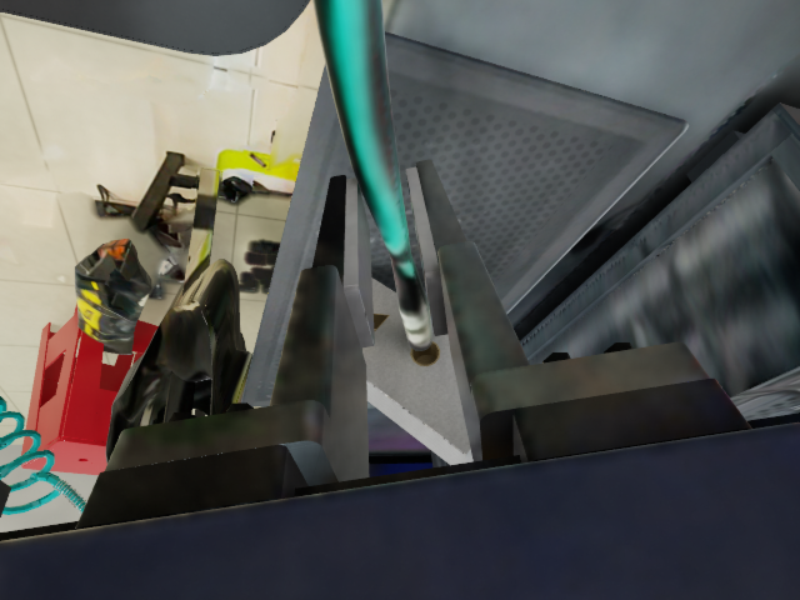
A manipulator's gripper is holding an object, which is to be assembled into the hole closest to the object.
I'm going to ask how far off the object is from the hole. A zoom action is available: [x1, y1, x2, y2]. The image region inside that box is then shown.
[360, 260, 490, 390]
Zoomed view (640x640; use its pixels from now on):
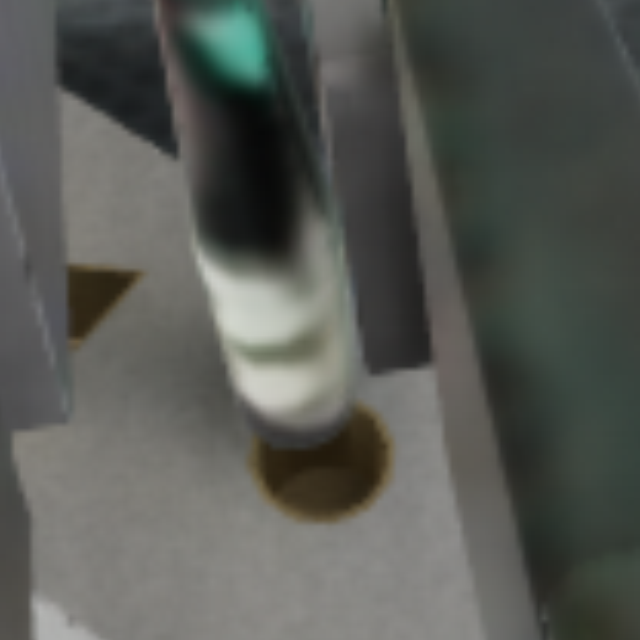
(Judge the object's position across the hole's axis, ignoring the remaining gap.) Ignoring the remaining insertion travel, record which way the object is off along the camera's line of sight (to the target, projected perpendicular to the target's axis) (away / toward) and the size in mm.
Away, 3.4 mm
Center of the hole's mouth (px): (321, 456)
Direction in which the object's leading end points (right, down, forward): [0.10, 0.50, 0.86]
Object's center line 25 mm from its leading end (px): (276, 264)
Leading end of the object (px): (296, 395)
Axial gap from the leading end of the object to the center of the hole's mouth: 5.9 mm
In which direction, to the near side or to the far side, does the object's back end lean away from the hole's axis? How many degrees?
2° to the near side
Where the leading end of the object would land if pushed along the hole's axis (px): (299, 424)
